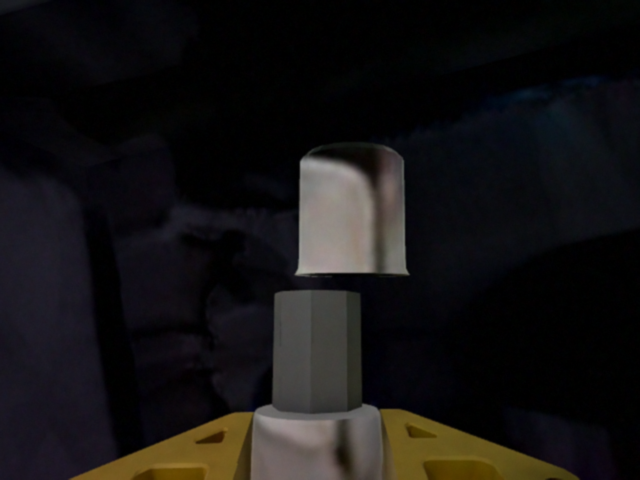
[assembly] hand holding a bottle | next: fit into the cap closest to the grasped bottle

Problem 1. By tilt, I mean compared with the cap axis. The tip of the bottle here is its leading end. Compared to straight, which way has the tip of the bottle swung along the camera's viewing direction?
Away from the camera
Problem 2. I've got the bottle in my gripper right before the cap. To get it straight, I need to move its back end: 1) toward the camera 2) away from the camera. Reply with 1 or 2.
2
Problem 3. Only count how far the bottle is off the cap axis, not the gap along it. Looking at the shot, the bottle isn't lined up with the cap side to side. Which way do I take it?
Right
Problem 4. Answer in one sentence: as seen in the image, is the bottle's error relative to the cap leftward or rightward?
Its error is leftward.
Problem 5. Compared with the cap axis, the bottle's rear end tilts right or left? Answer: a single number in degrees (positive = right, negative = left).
1
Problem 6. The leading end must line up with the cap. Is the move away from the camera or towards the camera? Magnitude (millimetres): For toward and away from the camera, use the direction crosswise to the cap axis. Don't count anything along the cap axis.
Unclear from this view: probably between 10.0 mm towards and 6.0 mm away. A closer look or another angle would help.
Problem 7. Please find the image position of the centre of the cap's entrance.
[352, 275]
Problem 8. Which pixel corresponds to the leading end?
[317, 293]
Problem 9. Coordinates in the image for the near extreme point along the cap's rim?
[353, 273]
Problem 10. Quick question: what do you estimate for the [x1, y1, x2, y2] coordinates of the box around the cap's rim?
[307, 273, 397, 276]
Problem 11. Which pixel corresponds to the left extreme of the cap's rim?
[306, 275]
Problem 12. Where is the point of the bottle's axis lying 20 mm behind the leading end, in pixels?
[317, 396]
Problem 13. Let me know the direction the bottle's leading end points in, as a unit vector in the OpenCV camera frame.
[-0.01, -0.98, 0.20]
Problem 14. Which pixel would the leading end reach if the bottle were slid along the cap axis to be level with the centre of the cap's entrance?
[317, 274]
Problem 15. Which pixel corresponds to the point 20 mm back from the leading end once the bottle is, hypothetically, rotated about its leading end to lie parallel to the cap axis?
[316, 394]
